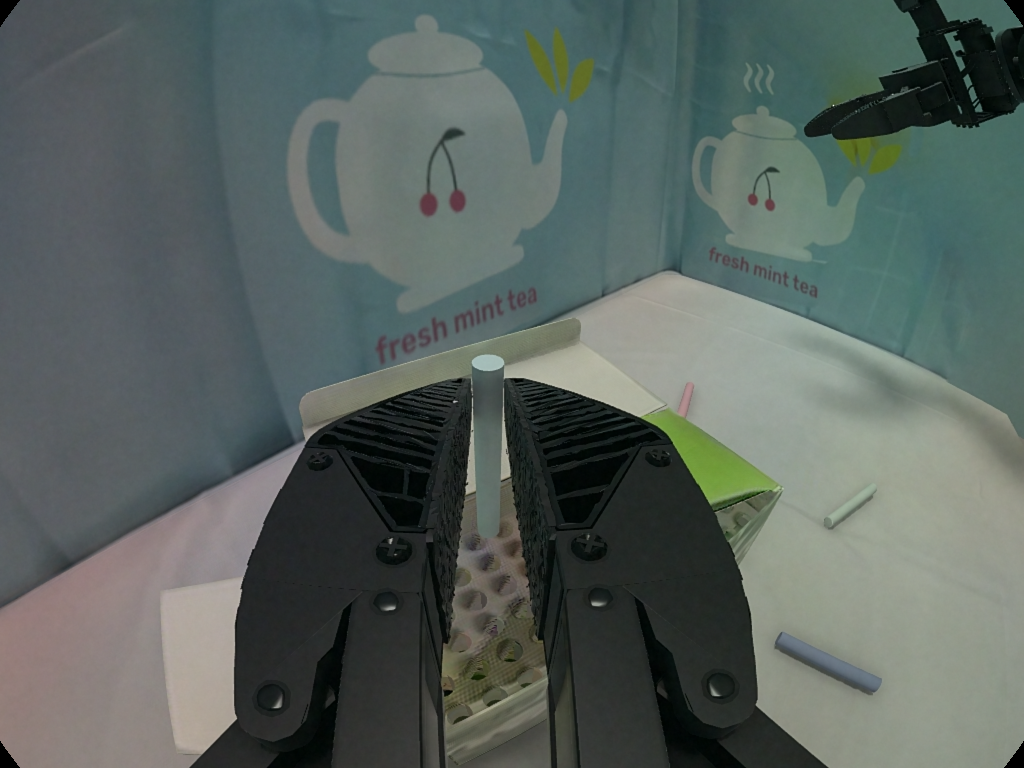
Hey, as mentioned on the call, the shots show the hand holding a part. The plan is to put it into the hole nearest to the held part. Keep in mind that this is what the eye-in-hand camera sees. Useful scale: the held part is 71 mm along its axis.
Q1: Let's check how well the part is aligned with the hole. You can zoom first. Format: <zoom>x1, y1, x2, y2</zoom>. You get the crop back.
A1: <zoom>400, 440, 550, 590</zoom>
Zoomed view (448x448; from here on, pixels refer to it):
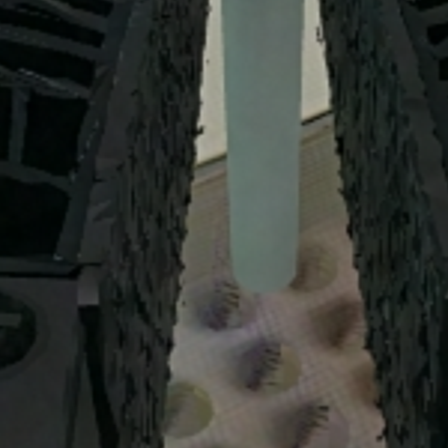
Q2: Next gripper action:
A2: It's lined up and straight, so guide it straight in.
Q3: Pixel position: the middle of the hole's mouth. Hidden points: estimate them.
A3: (269, 368)
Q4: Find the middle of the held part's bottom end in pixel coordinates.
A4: (264, 270)
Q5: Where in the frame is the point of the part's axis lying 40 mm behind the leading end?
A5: (262, 30)
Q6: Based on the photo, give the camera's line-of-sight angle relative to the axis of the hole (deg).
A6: 34 degrees
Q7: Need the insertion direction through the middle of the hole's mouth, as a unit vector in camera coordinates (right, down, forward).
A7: [0.00, 0.84, 0.54]
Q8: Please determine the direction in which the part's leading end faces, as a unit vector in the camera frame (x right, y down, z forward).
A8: [-0.03, 0.84, 0.54]
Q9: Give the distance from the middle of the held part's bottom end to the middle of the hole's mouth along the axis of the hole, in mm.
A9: 22.4 mm
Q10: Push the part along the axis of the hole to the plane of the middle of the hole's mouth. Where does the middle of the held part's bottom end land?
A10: (270, 369)
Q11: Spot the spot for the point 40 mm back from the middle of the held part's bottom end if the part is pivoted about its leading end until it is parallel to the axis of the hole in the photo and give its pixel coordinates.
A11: (251, 28)
